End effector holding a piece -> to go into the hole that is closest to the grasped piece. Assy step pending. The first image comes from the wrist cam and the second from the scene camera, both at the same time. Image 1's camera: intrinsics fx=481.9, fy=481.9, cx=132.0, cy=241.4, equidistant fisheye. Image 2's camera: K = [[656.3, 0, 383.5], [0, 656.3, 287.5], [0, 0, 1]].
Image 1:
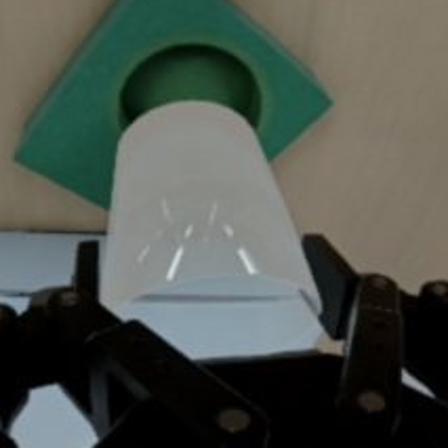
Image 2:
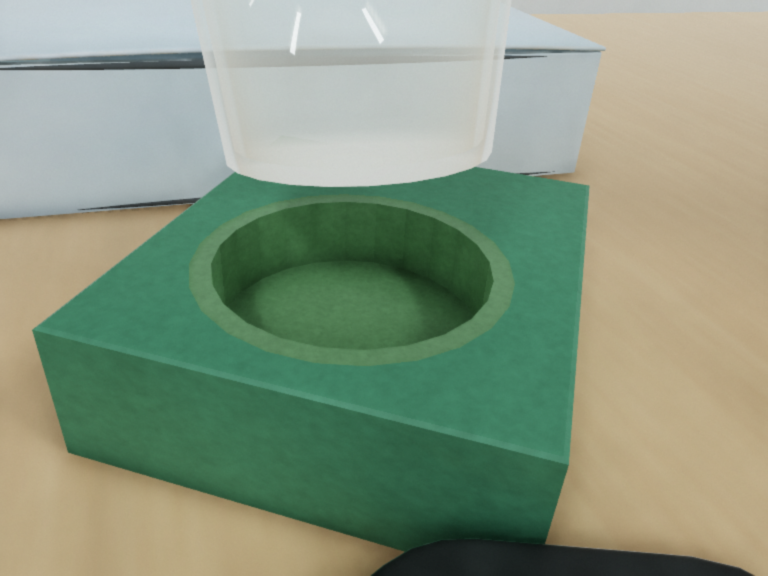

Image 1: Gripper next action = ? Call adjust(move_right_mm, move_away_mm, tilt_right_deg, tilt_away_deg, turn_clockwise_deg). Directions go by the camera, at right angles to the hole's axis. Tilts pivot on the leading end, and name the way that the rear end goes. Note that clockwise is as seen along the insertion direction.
adjust(4.9, -7.5, 1, -10, 0)
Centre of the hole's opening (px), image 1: x=190, y=110
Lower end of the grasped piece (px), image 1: x=187, y=156
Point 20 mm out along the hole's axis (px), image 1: x=195, y=134
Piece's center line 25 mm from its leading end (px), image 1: x=194, y=201
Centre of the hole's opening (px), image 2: x=353, y=262
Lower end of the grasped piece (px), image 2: x=359, y=150
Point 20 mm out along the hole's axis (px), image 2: x=356, y=185
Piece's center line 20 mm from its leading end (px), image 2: x=355, y=58
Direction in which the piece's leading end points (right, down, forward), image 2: [0.03, 0.91, 0.41]
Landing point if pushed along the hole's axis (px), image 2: x=355, y=244
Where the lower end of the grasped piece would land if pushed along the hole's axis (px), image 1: x=182, y=126
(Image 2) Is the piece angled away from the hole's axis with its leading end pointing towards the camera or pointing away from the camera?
Towards
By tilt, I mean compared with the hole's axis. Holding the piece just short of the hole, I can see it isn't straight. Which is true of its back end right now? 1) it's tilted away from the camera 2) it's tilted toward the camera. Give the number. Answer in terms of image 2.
1
